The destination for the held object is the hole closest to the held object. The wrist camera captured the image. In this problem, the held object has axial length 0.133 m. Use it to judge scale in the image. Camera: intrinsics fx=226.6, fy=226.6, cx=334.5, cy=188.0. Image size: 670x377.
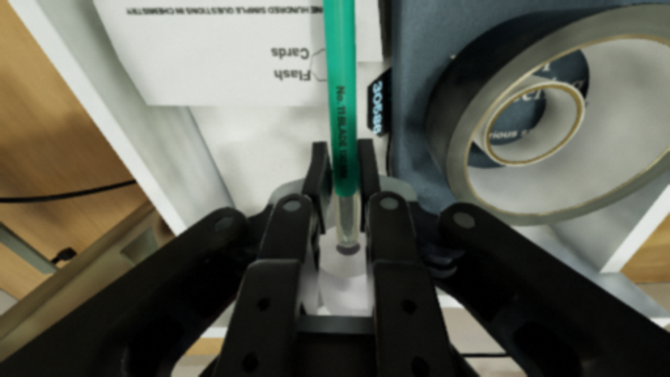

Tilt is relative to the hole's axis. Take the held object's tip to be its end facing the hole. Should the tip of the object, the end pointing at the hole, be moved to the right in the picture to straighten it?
Yes
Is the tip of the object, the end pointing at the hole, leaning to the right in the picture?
No
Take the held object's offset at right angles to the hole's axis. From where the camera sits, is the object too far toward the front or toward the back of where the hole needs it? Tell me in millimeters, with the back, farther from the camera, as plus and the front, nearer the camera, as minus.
-2.0 mm
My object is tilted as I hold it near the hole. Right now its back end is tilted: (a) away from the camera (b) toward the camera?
b
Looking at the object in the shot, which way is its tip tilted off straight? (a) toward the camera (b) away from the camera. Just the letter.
b
